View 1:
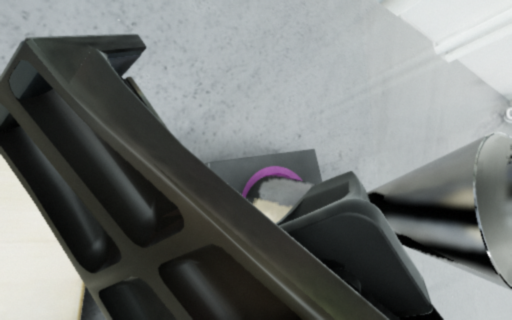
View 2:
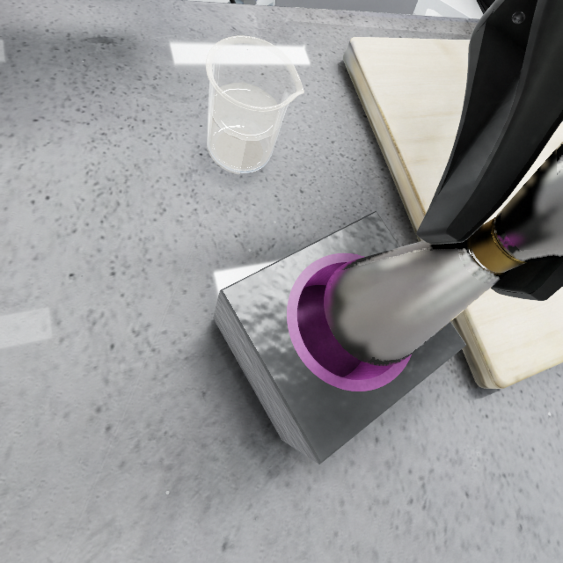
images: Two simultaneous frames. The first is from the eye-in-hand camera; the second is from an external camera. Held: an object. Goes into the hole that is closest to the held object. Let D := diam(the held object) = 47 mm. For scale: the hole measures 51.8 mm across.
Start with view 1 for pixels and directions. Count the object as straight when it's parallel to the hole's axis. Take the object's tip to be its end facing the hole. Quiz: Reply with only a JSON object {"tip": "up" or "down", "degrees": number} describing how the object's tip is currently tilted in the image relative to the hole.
{"tip": "up", "degrees": 3}
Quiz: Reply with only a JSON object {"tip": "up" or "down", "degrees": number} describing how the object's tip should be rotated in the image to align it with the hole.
{"tip": "down", "degrees": 3}
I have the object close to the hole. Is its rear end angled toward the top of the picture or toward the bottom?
Bottom
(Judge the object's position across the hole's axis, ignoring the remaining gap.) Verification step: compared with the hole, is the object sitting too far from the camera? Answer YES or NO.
NO
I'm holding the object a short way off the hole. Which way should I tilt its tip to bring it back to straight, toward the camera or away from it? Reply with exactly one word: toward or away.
toward
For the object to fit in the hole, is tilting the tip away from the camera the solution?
No
